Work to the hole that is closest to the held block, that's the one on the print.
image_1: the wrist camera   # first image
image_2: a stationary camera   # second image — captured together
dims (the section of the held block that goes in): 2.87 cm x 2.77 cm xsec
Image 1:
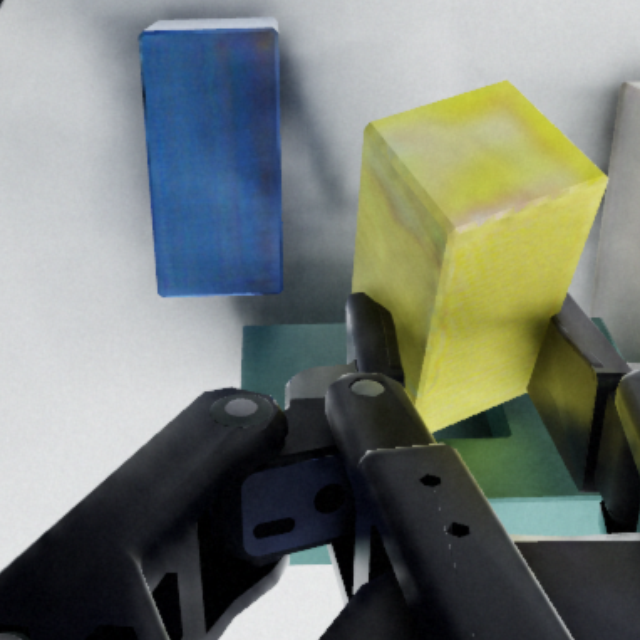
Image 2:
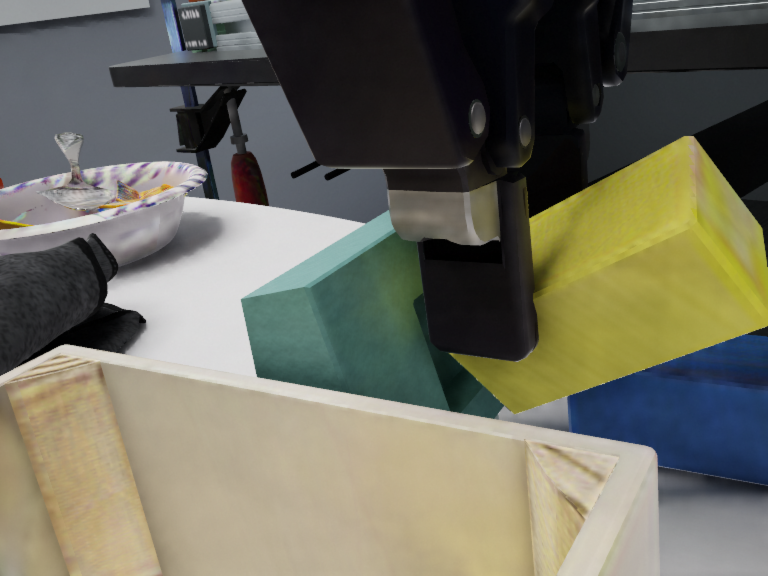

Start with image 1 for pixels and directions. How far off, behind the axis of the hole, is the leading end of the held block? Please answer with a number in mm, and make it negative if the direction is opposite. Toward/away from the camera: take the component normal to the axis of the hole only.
0
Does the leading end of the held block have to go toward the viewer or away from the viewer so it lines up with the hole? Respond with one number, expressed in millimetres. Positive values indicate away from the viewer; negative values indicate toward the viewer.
0
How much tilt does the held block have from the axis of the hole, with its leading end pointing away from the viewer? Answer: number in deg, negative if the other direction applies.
15
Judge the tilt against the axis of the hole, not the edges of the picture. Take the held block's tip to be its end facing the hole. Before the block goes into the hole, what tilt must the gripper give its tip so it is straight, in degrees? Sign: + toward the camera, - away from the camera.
+15°
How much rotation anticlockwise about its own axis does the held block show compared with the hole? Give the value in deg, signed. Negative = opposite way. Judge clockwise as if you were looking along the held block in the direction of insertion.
23
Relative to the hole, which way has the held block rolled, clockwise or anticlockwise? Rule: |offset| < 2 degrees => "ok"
anticlockwise
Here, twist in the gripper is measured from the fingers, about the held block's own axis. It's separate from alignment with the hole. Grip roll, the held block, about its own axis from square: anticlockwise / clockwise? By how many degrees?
24 degrees anticlockwise
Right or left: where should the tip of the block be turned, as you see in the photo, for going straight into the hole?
right
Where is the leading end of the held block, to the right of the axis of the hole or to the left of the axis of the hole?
right
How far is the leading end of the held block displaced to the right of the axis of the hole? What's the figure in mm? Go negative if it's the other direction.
2
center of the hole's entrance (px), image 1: (425, 389)
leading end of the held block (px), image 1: (437, 364)
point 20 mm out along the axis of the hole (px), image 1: (433, 314)
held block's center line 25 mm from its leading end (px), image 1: (452, 288)
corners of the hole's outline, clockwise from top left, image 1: (348, 347), (482, 344), (512, 437), (360, 441)
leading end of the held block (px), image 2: (483, 334)
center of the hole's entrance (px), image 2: (461, 334)
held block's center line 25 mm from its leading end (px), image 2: (575, 293)
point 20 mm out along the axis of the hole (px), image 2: (539, 324)
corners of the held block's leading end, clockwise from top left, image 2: (456, 255), (527, 327), (512, 418), (431, 341)
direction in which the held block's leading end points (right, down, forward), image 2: [-0.70, 0.38, 0.61]
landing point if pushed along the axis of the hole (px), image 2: (458, 337)
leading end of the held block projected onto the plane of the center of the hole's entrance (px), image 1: (434, 389)
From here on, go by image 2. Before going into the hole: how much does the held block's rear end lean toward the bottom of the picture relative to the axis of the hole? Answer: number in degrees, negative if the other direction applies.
-14
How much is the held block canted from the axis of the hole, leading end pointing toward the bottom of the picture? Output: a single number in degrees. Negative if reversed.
14
